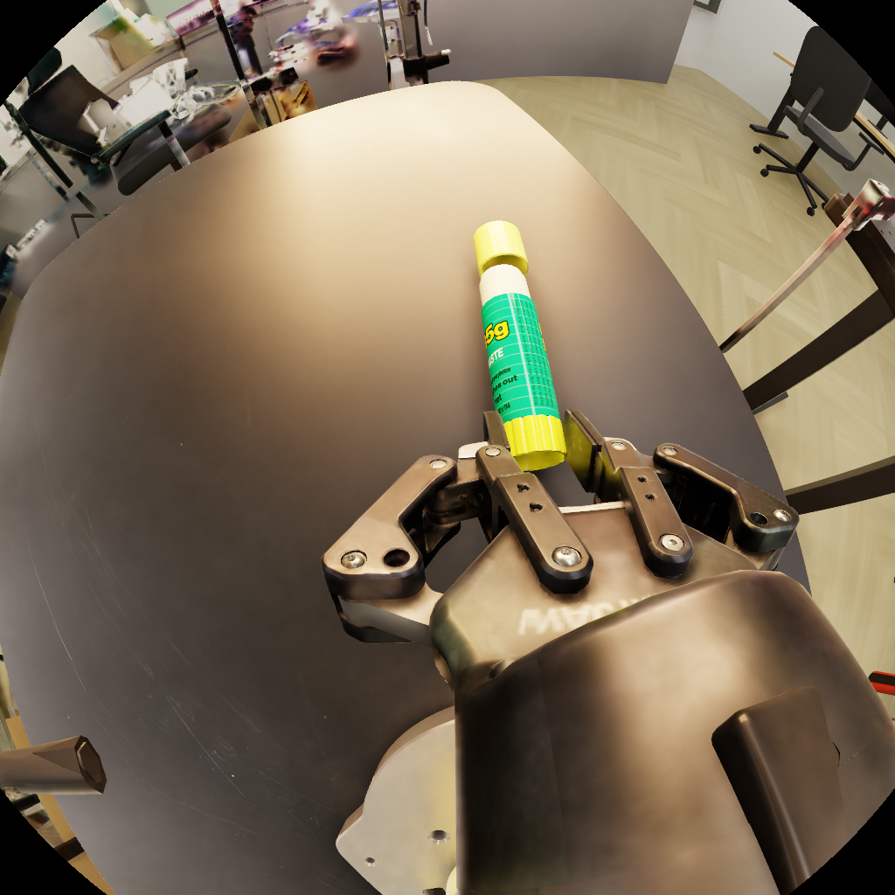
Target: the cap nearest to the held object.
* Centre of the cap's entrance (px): (504, 270)
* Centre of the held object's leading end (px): (501, 278)
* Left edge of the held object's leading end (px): (480, 283)
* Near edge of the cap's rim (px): (500, 255)
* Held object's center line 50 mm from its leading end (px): (515, 349)
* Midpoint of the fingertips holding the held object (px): (530, 430)
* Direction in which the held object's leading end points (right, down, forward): [-0.07, -0.94, 0.34]
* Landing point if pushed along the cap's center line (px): (499, 268)

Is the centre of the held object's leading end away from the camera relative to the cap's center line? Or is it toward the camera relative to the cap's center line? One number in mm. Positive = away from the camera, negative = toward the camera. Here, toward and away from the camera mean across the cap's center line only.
-2.9

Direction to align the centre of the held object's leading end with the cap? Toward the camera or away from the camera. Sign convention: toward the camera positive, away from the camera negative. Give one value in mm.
-2.9

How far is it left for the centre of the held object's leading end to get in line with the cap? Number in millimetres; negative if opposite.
-2.5

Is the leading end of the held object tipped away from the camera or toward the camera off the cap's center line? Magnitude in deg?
Away, 4°
